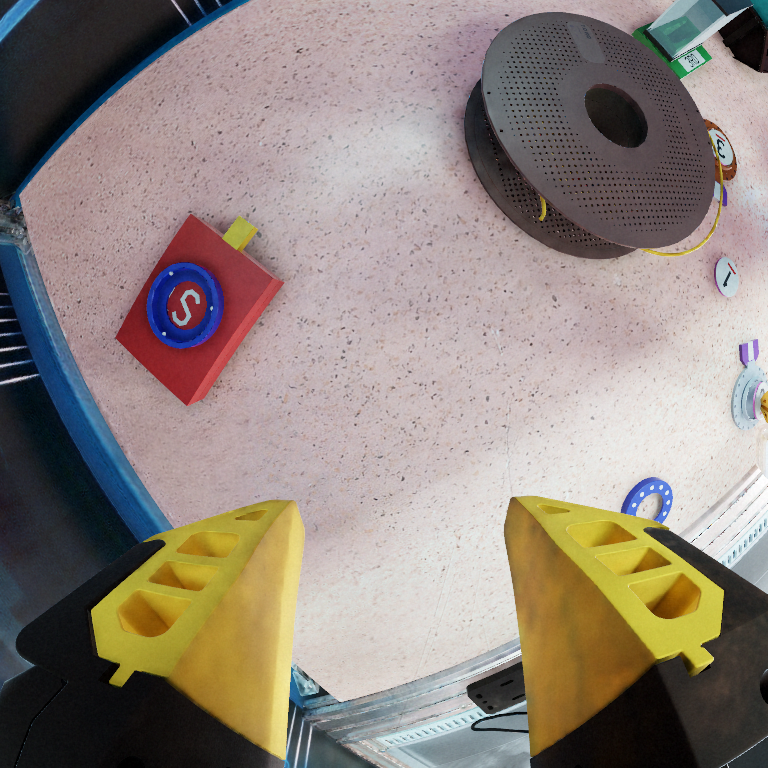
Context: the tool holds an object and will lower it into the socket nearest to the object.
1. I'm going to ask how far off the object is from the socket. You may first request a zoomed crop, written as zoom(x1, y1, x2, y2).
zoom(668, 340, 768, 440)
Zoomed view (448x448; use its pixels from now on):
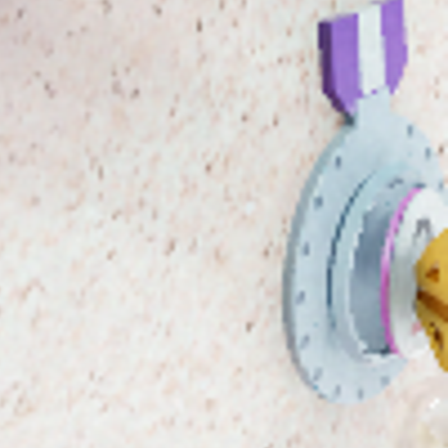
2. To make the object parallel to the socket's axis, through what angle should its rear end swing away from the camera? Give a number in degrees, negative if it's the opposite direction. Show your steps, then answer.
If it were straight, the object would be seen about 56° from end-on
It's seen about 65° from end-on
Its rear end leans 65 - 56 = 9° away from the camera, so its leading end points towards the camera
So: -9
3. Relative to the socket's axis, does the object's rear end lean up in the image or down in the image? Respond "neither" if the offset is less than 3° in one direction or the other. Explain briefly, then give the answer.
Leading end at (411, 272)
10 mm back along its center line: (444, 276)
If it were straight, that would be at (440, 280)
The difference has a component of 4.5 px up in the image
At about 4.29 px/mm, that's 4.5 / 4.29 = 1.0 mm
Its rear end leans asin(1.0 / 10) = 6° that way, so its leading end points down in the image
So: Up
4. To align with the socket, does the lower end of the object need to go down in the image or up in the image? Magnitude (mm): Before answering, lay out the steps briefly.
Leading end at (411, 272), socket at (397, 268)
Gap along the axis ≈ 5.0 mm
Pushed straight in, it lands at (397, 268)
Its miss has a component of 0.3 px down in the image
Scale that way ≈ 4.18 px/mm
Offset = 0.3 / 4.18 = 0.1 mm
So: Up, 0.1 mm
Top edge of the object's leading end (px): (421, 188)
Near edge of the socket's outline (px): (354, 255)
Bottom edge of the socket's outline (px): (378, 354)
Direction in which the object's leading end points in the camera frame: [-0.16, -0.08, 0.98]
